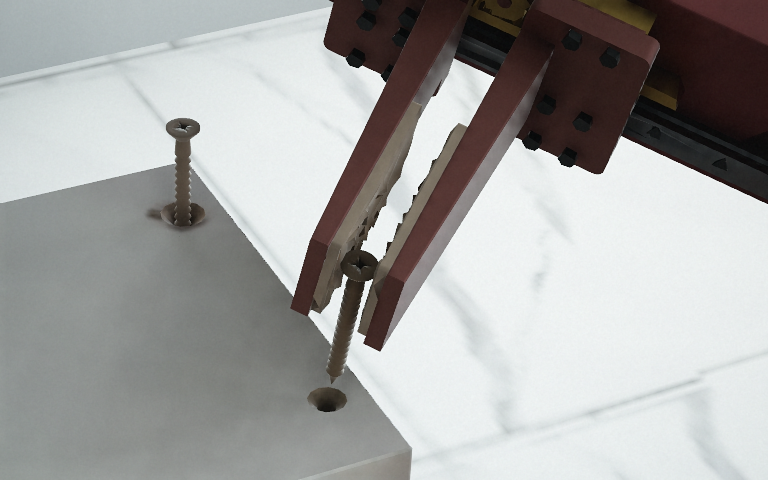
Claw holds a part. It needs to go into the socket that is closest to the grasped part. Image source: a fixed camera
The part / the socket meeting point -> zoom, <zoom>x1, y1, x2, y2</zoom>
<zoom>230, 210, 450, 430</zoom>
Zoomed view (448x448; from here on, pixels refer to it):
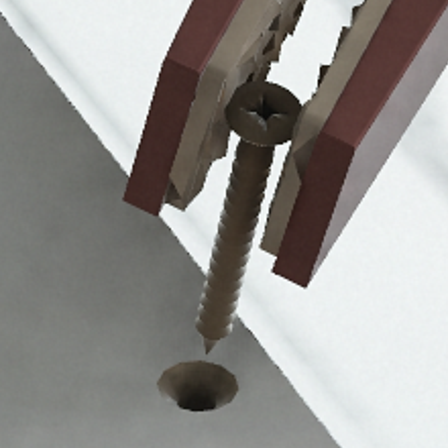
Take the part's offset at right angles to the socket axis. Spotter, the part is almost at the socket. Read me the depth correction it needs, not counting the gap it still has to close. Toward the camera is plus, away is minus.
+2.3 mm
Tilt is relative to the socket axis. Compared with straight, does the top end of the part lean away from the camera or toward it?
toward
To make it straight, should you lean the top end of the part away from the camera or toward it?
away
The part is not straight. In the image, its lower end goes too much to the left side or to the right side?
left
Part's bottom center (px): (206,355)
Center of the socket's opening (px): (197,386)
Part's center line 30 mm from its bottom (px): (253,157)
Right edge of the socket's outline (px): (232,387)
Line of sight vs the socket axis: 51°
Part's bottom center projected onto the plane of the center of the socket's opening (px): (205,371)
